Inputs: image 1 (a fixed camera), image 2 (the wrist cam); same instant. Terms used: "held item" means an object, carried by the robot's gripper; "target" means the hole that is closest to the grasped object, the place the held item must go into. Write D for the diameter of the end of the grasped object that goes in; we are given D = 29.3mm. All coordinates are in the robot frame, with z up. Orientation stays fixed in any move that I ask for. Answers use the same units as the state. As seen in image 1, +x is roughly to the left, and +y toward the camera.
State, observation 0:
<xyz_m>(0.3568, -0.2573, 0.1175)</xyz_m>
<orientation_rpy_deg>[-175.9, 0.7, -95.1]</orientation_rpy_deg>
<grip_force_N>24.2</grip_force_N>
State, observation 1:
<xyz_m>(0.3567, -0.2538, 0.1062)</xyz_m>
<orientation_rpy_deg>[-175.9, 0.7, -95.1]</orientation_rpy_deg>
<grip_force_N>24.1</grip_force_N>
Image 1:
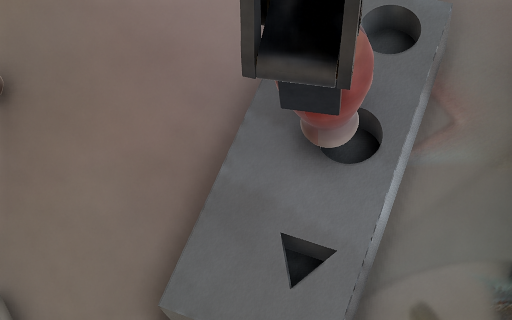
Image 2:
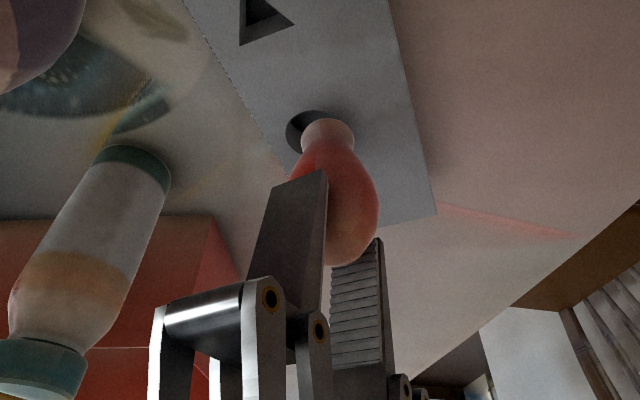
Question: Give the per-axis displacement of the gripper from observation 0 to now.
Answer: (-0.0001, 0.0035, -0.0113)

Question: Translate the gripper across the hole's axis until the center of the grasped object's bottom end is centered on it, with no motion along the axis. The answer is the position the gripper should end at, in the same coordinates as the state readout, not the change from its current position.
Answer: (0.3476, -0.2543, 0.1062)

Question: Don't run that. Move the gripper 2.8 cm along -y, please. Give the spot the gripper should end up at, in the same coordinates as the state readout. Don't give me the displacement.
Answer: (0.3567, -0.2818, 0.1062)

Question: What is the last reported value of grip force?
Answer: 24.1 N
